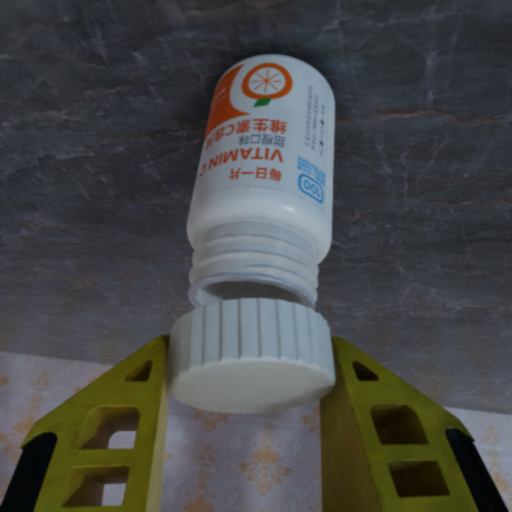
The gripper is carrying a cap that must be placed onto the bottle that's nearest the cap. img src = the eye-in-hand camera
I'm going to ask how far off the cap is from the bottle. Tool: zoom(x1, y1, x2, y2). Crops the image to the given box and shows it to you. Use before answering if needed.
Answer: zoom(120, 190, 380, 450)
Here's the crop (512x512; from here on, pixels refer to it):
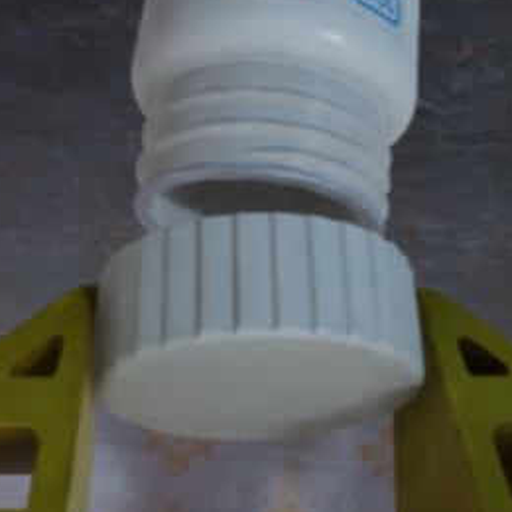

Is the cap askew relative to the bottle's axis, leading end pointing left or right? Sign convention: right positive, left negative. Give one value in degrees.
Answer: -7

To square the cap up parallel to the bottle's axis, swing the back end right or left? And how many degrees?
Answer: Left, 7°

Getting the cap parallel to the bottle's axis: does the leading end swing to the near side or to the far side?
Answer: Near side

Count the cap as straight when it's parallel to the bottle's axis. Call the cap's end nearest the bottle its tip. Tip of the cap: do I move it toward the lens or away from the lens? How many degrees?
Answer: Toward the lens, 7°

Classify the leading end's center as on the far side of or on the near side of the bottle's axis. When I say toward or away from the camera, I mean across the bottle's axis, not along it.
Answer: Near side

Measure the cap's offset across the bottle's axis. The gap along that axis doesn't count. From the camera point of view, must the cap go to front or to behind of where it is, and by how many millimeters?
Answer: To behind, 3 mm
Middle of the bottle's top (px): (257, 226)
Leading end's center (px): (256, 287)
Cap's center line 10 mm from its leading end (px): (258, 359)
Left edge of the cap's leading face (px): (100, 288)
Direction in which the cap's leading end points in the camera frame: [-0.03, -0.83, 0.56]
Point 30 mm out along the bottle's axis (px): (231, 445)
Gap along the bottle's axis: 10 mm
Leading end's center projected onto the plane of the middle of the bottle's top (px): (264, 219)
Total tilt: 10°
